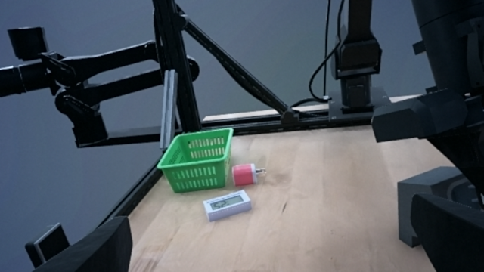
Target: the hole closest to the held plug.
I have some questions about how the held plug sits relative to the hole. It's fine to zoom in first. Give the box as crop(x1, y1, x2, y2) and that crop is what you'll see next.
crop(384, 150, 484, 250)
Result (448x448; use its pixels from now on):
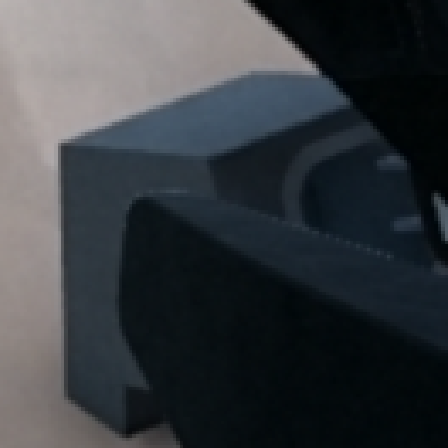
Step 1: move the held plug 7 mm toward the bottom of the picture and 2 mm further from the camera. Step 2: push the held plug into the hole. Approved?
No. Swing the held plug's rear end 5 degrees toward the bottom of the picture, pivoting on its leading end. Then make that move, and guide it straight in.
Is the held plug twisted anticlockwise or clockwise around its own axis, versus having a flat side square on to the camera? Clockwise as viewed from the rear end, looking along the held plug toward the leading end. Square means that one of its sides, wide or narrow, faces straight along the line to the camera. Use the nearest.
anticlockwise
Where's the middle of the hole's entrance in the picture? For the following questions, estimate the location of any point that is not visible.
(369,224)
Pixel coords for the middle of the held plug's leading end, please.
(391,192)
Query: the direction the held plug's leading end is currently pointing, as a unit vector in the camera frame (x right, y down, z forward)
[-0.31, 0.14, 0.94]
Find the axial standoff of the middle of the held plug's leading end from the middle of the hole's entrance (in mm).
7
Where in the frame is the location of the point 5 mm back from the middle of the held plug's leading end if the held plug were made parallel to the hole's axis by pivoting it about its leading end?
(412,194)
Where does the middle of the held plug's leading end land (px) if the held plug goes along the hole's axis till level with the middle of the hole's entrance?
(362,189)
